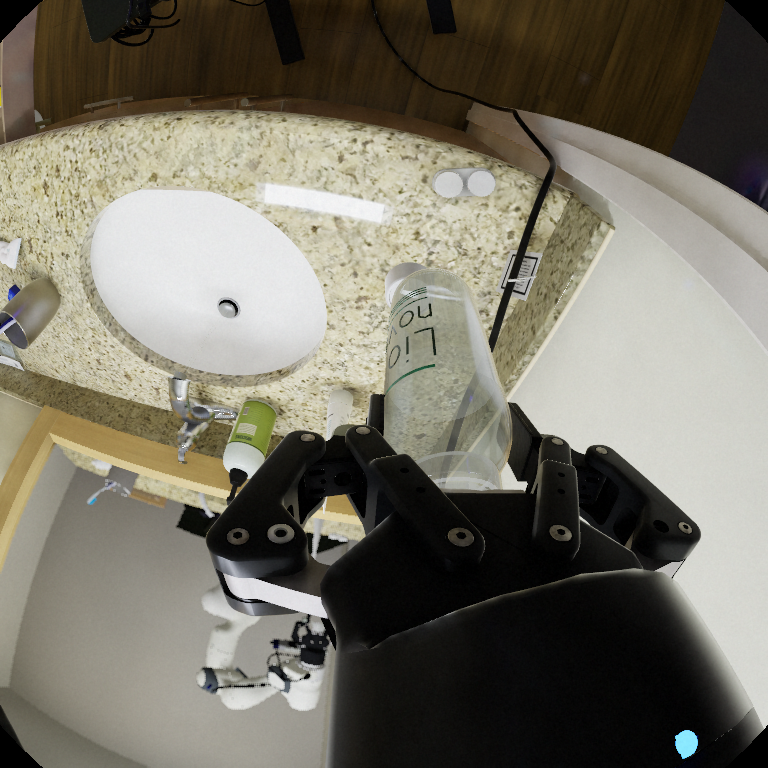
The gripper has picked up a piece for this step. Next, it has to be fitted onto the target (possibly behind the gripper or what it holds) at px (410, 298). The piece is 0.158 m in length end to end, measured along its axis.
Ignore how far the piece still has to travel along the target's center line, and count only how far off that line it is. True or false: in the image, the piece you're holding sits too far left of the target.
False

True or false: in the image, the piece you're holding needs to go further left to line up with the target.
True

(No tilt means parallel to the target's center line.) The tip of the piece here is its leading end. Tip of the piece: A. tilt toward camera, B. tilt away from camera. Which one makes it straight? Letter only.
A

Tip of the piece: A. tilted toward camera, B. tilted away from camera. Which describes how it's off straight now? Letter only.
B

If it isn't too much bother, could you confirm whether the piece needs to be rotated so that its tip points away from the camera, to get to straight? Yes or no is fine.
No
